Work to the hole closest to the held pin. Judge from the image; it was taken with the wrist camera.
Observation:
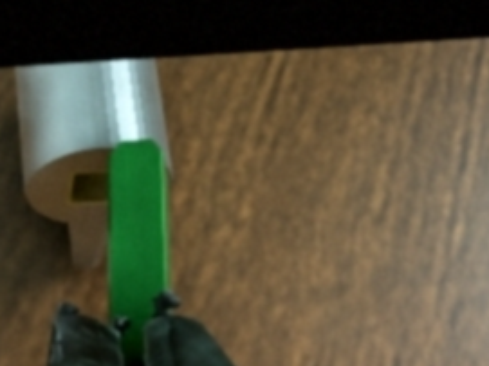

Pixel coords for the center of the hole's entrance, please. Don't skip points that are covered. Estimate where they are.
[99, 187]
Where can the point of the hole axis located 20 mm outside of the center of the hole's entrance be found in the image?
[116, 335]
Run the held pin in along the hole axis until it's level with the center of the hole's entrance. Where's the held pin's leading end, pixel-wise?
[134, 123]
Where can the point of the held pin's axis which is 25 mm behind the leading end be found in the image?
[142, 353]
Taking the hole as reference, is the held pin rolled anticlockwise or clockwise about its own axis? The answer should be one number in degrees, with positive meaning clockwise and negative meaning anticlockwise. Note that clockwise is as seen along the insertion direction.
-14.2
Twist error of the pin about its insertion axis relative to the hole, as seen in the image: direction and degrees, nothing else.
counterclockwise 14.2°
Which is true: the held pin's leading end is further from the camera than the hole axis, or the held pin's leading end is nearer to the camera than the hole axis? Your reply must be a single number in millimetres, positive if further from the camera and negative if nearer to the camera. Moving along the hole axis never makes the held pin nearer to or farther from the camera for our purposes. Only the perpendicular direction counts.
-13
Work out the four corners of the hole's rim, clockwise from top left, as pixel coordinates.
[73, 173], [129, 171], [124, 200], [70, 203]
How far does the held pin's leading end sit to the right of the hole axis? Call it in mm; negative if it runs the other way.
+5
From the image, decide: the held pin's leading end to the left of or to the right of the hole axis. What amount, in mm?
Right, 5 mm
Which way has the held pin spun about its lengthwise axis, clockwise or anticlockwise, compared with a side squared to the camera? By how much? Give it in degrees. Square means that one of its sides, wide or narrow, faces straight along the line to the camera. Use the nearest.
Anticlockwise, 7.0°
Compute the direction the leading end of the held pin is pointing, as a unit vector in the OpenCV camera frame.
[-0.05, -0.84, 0.53]
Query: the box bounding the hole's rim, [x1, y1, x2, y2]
[70, 171, 129, 203]
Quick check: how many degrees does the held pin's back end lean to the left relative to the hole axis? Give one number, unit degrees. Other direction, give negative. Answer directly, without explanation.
+5.6
